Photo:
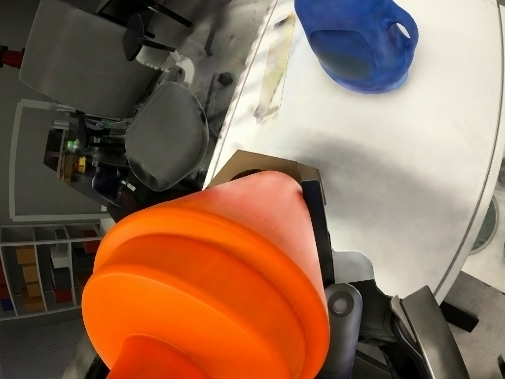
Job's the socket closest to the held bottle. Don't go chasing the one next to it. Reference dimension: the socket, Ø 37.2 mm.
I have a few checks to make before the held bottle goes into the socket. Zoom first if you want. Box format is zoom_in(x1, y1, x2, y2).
zoom_in(120, 120, 360, 360)
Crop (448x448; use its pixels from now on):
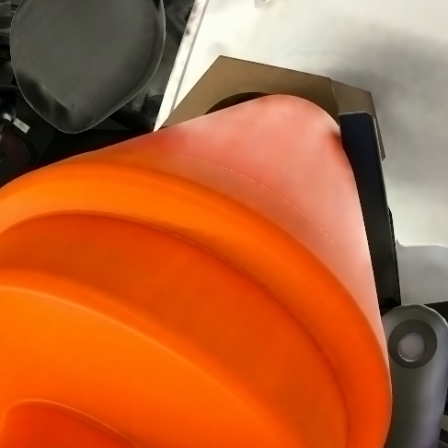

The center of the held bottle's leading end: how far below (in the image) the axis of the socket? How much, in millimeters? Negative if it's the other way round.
-0.9

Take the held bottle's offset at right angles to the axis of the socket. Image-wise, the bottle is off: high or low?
High

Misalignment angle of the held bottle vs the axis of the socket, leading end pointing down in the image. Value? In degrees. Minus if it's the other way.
-1.0

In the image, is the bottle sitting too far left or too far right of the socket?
Right

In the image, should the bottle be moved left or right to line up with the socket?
Left
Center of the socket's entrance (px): x=253, y=161
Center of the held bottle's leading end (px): x=280, y=163
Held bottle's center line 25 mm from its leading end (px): x=266, y=188
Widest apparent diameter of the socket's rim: 137 px
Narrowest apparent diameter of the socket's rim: 132 px
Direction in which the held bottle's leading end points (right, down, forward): [0.19, -0.12, 0.97]

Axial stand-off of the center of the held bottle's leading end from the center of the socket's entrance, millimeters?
Can't tell exactly from nearly end-on: probably 3 to 16 mm. A look from the side would settle it.
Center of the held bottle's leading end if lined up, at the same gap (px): x=249, y=166
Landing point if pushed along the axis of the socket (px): x=283, y=159
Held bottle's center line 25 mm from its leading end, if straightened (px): x=266, y=186
